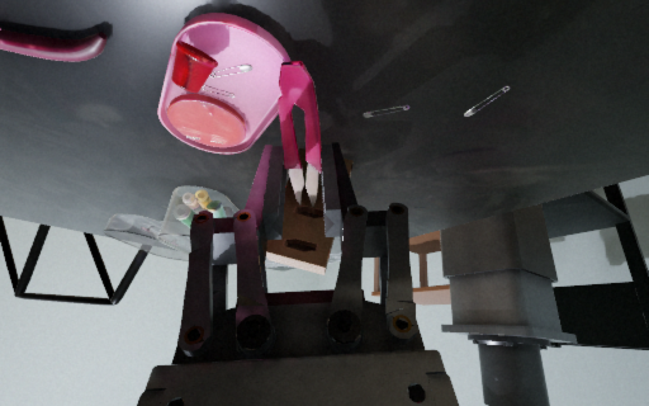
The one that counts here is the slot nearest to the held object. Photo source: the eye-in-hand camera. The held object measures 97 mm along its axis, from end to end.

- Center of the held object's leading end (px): [307, 207]
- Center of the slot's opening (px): [310, 212]
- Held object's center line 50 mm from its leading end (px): [301, 144]
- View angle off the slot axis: 22°
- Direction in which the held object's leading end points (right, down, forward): [0.03, 0.77, 0.64]
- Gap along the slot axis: 5.5 mm
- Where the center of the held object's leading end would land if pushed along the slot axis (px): [307, 210]
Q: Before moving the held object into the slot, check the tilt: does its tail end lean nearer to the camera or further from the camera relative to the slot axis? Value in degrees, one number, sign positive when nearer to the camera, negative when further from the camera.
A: -27
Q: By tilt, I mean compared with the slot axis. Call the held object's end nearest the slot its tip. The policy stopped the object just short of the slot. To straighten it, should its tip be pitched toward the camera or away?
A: Its tip should be pitched away from the camera.
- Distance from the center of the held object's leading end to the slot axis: 2.9 mm
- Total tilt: 27°
